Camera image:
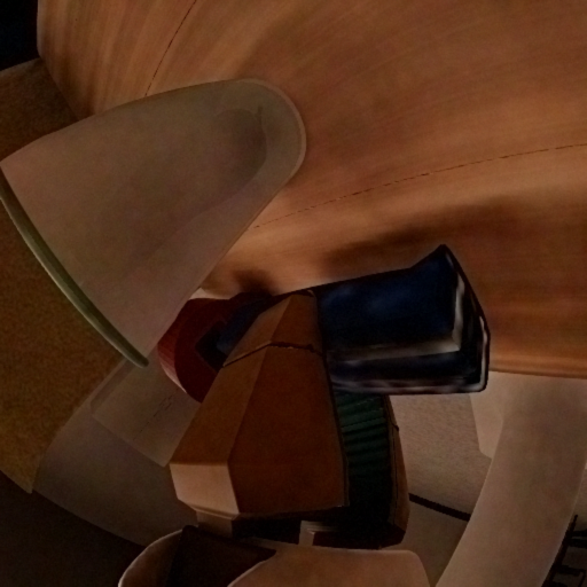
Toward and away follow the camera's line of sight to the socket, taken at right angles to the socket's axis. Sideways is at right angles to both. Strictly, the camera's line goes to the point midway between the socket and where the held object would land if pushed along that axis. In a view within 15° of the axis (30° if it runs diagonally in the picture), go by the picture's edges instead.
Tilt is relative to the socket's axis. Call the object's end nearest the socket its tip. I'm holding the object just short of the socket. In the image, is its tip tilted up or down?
Down
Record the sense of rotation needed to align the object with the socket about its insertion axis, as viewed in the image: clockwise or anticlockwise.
clockwise
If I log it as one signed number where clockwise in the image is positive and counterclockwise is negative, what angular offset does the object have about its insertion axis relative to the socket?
-9°
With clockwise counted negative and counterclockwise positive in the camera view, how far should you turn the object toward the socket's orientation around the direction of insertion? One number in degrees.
-9°
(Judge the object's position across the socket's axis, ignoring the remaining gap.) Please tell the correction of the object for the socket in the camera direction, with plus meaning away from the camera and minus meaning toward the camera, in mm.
+19.7 mm
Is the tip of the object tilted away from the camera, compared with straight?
Yes
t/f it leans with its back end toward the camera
true
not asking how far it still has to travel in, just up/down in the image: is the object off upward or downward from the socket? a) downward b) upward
b
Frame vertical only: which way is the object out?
Toward the top
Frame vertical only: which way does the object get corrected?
Toward the bottom
